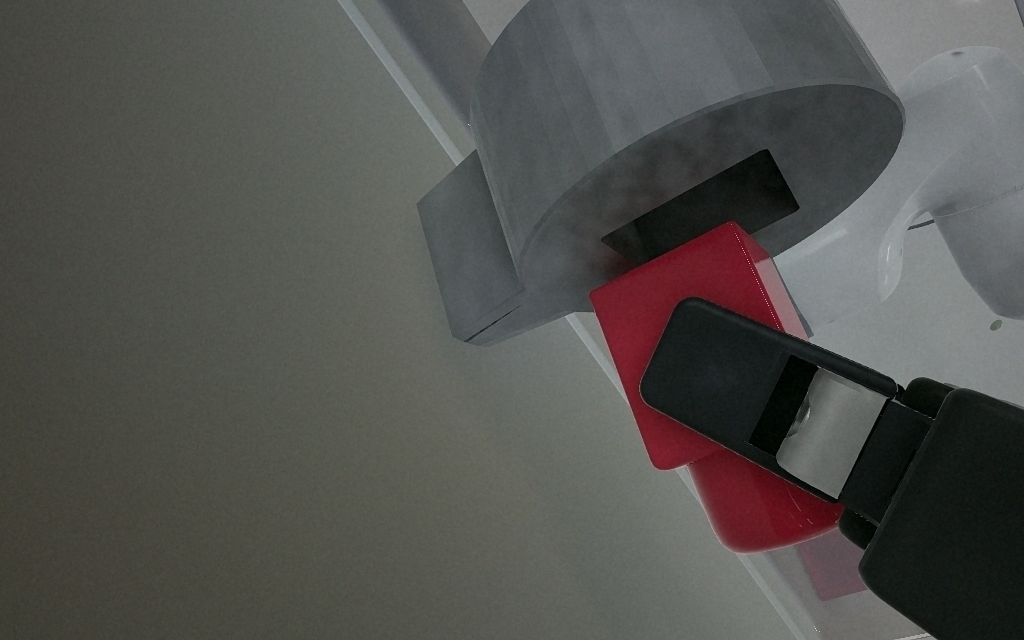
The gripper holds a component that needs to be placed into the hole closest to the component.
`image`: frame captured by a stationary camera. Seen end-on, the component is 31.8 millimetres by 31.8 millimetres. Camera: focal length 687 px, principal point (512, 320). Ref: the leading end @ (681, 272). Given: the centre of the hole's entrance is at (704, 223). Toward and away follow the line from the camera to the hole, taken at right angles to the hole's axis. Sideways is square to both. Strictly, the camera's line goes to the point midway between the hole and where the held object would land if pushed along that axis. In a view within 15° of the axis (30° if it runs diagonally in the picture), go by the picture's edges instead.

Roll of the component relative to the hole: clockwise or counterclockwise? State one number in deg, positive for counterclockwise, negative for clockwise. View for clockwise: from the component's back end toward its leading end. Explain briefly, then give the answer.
Across its leading end, its midline runs from (616, 303) to (752, 237)
Matched to the hole, that would run from (615, 303) to (752, 237)
So it's rolled about 1° counterclockwise
Final answer: 1
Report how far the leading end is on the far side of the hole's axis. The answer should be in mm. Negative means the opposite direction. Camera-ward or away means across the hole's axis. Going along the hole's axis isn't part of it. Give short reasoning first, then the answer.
Leading end at (681, 272), hole at (704, 223)
Gap along the axis ≈ 4.0 mm
Pushed straight in, it lands at (674, 255)
Its miss has a component of 17.4 px to the far side
Scale that way ≈ 1.86 px/mm
Offset = 17.4 / 1.86 = 9.4 mm
Final answer: 9.4
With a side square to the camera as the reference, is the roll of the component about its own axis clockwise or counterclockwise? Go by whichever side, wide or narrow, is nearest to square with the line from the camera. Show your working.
Across its leading end, its midline runs from (616, 303) to (752, 237)
Square to the camera, that would run from (611, 300) to (754, 241)
So it's rolled about 13° counterclockwise
Final answer: counterclockwise
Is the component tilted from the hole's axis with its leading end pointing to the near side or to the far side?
near side
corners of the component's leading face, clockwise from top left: (585, 293), (732, 218), (768, 252), (642, 312)
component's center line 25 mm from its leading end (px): (727, 381)
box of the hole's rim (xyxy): [598, 146, 800, 280]
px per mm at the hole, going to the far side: 2.0
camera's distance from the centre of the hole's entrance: 14.4 cm
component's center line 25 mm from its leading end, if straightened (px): (727, 380)
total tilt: 4°
